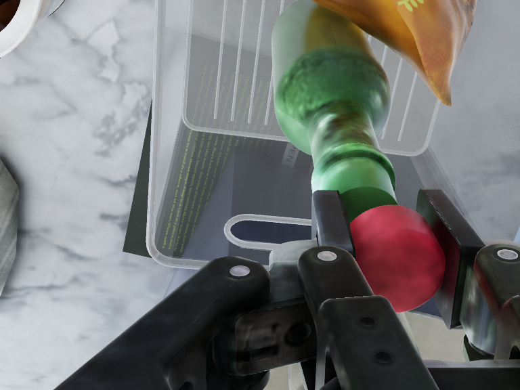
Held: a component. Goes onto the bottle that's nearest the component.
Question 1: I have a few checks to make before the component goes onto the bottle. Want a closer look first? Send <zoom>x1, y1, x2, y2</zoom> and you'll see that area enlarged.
<zoom>270, 160, 430, 320</zoom>
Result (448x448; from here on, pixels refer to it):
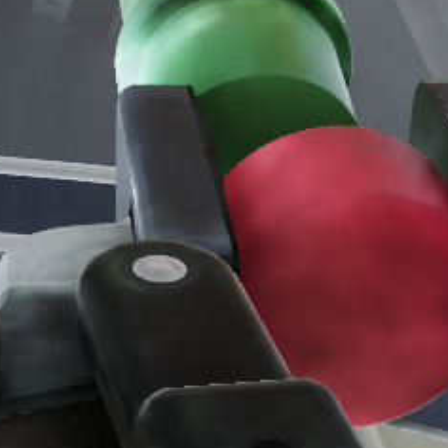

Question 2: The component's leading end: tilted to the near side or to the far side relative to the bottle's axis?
far side

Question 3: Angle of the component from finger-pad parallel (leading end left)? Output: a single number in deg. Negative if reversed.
1

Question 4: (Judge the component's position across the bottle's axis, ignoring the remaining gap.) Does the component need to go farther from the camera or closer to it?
Farther from the camera, by 1.0 mm.

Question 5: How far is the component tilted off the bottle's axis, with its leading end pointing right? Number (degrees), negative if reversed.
-3

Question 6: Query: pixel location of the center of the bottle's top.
[259, 165]

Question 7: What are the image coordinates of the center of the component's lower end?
[324, 239]

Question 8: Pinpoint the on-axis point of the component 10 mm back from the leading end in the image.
[348, 298]

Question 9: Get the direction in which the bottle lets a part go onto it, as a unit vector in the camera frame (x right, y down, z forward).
[0.00, -0.51, 0.86]

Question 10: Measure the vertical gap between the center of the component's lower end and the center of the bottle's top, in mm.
15.9 mm

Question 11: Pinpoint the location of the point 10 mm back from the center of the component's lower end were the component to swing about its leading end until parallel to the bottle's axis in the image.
[344, 305]

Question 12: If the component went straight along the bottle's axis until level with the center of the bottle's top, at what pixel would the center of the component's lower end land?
[296, 147]
